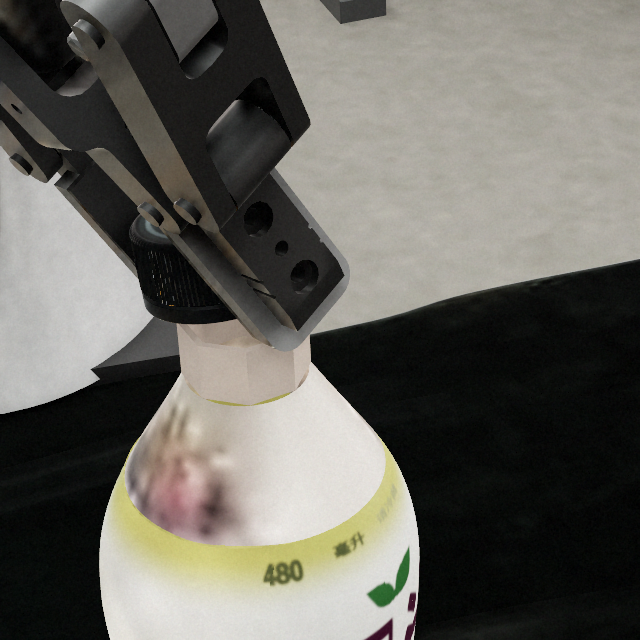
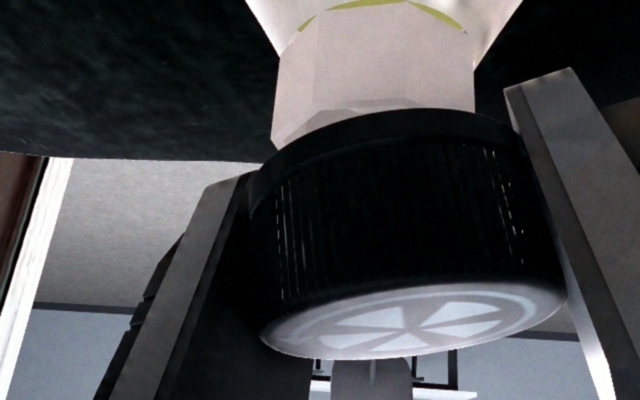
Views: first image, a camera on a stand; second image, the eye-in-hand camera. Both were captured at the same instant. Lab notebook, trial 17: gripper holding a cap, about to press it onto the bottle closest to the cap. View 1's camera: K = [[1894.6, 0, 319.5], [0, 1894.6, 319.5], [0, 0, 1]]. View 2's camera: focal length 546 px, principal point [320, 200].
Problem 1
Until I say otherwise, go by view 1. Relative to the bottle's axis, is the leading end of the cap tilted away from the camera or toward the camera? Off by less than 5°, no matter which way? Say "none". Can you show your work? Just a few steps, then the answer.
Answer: If it were straight, the cap would be seen about 58° from end-on
It's seen about 66° from end-on
Its tail end leans 66 - 58 = 8° away from the camera, so its leading end points toward the camera
=> toward

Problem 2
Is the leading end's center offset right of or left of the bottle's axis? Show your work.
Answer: Leading end at [224, 287], bottle at [242, 315]
Gap along the axis ≈ 6.3 mm
Pushed straight on, it lands at [226, 314]
Its miss has a component of 15.8 px left
Scale that way ≈ 5.08 px/mm
Offset = 15.8 / 5.08 = 3.1 mm
=> left

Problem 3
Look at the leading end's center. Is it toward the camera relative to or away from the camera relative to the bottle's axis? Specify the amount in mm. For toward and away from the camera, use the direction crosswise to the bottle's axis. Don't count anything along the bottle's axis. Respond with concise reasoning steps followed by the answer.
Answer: View 1: leading end at [224, 287], bottle at [242, 315]
View 2: leading end at [387, 190], bottle at [374, 153]
Let g be the gap along the axis, d the offset away from view 1's camera, and s the offset to the right in view 1
s ≈ -3.1 mm
In view 1 it looks 5.7 mm out along the axis: 0.84 g + 0.55 d = 5.7
In view 2 it looks 1.6 mm across the axis (right is positive): 0.97 d - 0.23 s = 1.6
Solving: g = 6.2 mm, d = 0.9 mm
=> away, 0.9 mm

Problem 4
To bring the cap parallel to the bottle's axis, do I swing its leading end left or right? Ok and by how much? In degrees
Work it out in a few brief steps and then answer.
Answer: Leading end at [224, 287]
10 mm back along its center line: [214, 241]
If it were straight, that would be at [220, 243]
The difference has a component of 6.0 px left
At about 5.2 px/mm, that's 6.0 / 5.2 = 1.2 mm
Its tail end leans asin(1.2 / 10) = 7° that way, so its leading end points right
=> left, 7°

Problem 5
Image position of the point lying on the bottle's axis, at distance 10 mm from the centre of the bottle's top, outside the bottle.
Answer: [238, 272]

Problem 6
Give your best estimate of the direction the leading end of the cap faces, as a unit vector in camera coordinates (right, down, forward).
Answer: [0.17, 0.89, 0.43]

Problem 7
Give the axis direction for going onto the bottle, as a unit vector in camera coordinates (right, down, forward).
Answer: [0.04, 0.83, 0.55]

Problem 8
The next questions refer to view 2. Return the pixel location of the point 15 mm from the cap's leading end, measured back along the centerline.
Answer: [407, 318]

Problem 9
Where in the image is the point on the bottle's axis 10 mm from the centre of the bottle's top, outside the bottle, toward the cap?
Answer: [371, 228]

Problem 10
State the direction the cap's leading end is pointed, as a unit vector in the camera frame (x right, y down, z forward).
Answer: [-0.09, -0.89, 0.46]

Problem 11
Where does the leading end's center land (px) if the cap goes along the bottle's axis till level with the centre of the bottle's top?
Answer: [388, 142]

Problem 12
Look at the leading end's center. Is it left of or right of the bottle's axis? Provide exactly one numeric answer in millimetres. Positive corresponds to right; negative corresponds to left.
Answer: 1.6
